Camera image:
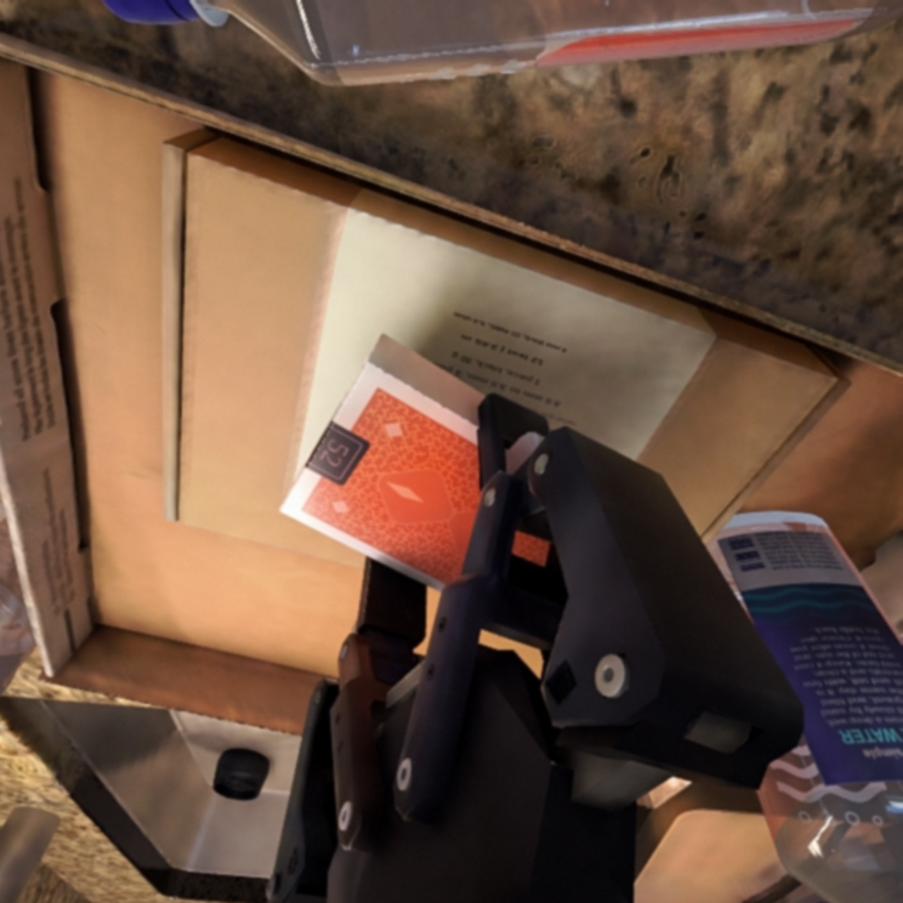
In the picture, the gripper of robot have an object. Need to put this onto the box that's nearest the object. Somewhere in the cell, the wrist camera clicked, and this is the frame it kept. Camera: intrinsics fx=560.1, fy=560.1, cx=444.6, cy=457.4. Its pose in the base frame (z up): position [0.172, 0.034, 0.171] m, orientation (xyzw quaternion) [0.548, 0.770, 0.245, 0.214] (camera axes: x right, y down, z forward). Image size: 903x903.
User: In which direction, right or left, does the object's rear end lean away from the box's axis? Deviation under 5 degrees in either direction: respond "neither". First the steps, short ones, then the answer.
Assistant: Leading end at [456, 479]
10 mm back along its center line: [453, 499]
If it were straight, that would be at [455, 499]
The difference has a component of 1.9 px left
At about 3.09 px/mm, that's 1.9 / 3.09 = 0.6 mm
Its rear end leans asin(0.6 / 10) = 3° that way, so its leading end points right
Answer: neither

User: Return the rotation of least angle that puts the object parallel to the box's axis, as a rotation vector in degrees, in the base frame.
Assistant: [-4, 0, 0]

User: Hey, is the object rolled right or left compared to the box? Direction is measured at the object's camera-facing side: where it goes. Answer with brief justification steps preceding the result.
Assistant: Across its leading end, its midline runs from [335, 410] to [565, 541]
Matched to the box, that would run from [325, 435] to [583, 521]
So it's rolled about 14° right
Answer: Right

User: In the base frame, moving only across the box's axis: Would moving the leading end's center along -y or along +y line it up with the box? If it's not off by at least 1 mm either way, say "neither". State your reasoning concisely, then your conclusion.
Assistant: Move right ≈ 0.3 mm, along [-0.27, 0.96, 0.00]
Move to the far side ≈ 17.1 mm, along [0.96, 0.27, 0.00]
y: 0.3 × 0.96 + 17.1 × 0.27 = 4.9 mm
Answer: +y

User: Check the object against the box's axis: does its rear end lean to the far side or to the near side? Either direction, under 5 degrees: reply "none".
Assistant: none

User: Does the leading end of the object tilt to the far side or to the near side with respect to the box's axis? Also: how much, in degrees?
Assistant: 1 degree to the far side

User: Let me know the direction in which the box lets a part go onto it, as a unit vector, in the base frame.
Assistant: [0.00, 0.00, -1.00]

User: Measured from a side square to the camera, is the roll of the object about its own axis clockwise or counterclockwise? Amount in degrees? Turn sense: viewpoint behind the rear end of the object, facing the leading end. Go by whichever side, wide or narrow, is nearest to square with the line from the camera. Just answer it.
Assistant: 25 degrees clockwise

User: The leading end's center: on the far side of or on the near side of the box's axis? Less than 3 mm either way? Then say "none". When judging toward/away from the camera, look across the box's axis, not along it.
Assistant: Near side

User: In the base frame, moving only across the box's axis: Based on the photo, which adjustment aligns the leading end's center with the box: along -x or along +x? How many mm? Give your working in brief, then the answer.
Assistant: Move right ≈ 0.3 mm, along [-0.27, 0.96, 0.00]
Move to the far side ≈ 17.1 mm, along [0.96, 0.27, 0.00]
x: 0.3 × -0.27 + 17.1 × 0.96 = 16.3 mm
Answer: 16.3 mm +x

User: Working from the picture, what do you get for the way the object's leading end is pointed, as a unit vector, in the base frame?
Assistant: [0.00, 0.07, -1.00]

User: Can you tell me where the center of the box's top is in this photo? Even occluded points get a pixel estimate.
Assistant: [459, 462]

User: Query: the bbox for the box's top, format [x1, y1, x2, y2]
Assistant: [159, 138, 857, 640]

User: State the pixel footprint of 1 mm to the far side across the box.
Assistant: 2.0

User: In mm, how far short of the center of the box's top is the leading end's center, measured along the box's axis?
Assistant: 31.2 mm
